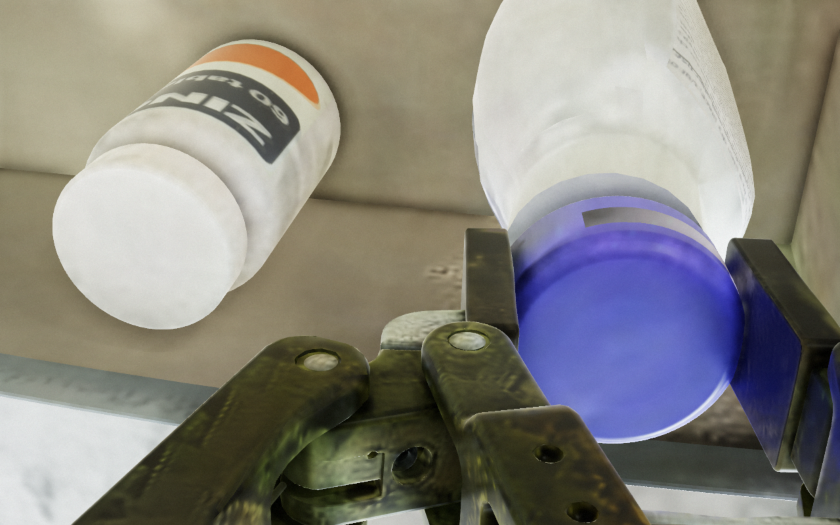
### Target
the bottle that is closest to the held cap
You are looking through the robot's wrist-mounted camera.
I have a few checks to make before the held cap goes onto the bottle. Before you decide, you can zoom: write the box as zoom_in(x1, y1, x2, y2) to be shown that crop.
zoom_in(410, 160, 770, 520)
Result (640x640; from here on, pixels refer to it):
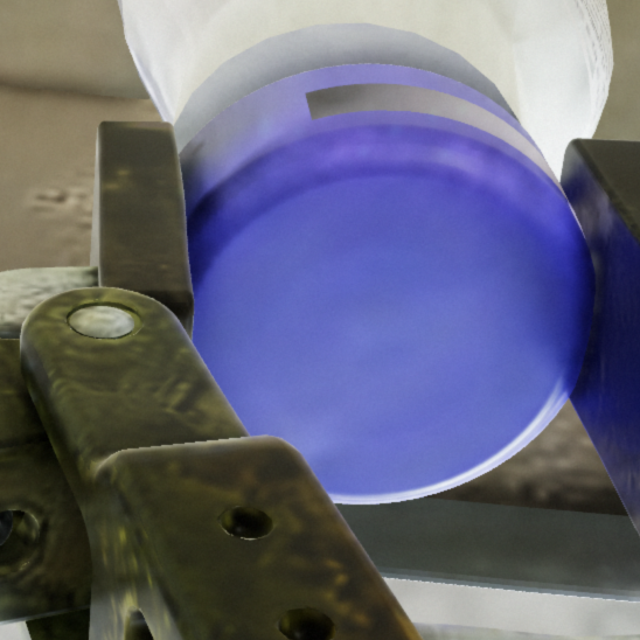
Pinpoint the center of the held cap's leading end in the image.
(350, 245)
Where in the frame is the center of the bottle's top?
(345, 188)
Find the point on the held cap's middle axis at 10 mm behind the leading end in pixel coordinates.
(364, 297)
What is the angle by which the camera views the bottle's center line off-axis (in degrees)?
29°
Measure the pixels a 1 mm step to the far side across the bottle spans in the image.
8.8
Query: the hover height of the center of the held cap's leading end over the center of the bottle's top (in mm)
6 mm
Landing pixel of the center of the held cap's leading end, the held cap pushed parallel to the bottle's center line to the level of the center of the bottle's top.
(351, 215)
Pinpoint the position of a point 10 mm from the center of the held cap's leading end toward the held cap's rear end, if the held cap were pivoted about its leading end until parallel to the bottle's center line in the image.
(347, 299)
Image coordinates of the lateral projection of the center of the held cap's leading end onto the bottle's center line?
(343, 217)
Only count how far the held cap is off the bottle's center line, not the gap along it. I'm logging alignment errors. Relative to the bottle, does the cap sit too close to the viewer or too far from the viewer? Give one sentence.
It sits too far from the viewer.
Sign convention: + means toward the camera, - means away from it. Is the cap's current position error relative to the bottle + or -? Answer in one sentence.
The error is -.
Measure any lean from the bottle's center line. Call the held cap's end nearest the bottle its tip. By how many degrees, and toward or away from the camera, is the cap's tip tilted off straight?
2 degrees, away from the camera.
